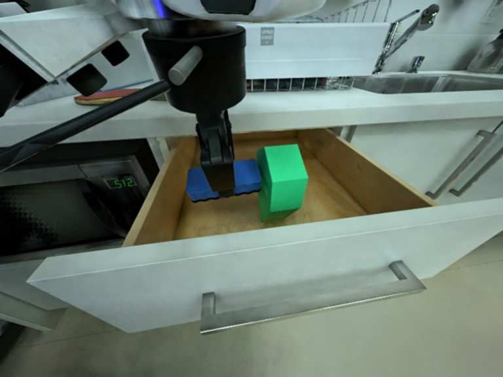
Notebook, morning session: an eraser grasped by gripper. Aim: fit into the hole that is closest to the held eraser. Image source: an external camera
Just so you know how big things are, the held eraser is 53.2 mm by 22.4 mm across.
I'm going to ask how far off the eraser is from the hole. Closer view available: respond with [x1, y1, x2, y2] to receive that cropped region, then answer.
[170, 90, 290, 210]
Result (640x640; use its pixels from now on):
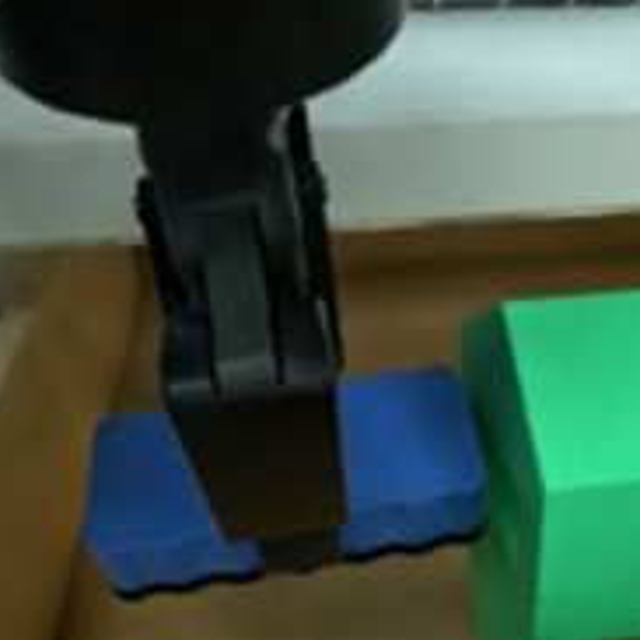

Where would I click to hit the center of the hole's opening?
(493, 474)

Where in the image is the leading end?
(473, 448)

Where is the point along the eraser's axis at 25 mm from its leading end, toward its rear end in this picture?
(389, 462)

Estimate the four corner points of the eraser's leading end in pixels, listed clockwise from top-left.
(457, 368), (491, 478), (490, 530), (458, 422)

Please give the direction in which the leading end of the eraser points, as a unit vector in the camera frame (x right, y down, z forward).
[0.98, -0.17, 0.09]

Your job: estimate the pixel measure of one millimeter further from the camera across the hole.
0.7

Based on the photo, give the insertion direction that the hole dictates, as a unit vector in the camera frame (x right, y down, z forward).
[0.98, -0.12, 0.14]

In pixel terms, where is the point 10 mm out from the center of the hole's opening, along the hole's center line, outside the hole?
(458, 478)

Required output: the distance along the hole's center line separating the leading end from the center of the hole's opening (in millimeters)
3.4

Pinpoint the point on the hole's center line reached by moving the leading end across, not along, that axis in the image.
(481, 476)

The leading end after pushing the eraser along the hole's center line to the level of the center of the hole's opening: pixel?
(485, 446)

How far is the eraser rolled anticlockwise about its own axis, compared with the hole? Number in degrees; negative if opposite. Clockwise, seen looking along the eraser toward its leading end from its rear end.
-12

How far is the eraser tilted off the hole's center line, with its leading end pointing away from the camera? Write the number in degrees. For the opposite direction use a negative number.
-3

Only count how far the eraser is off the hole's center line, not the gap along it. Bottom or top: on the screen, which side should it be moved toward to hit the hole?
bottom

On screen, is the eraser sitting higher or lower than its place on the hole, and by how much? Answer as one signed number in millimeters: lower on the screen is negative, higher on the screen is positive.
+8.2 mm

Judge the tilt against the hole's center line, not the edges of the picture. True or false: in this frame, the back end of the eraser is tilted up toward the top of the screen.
False

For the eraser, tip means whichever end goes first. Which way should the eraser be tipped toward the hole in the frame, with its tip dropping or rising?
dropping

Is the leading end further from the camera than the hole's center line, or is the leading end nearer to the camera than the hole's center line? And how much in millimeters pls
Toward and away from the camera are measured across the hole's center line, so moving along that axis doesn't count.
Can't tell exactly from this view: probably between 3.0 mm further and 23.0 mm further. I'd look again from closer, or from another side.
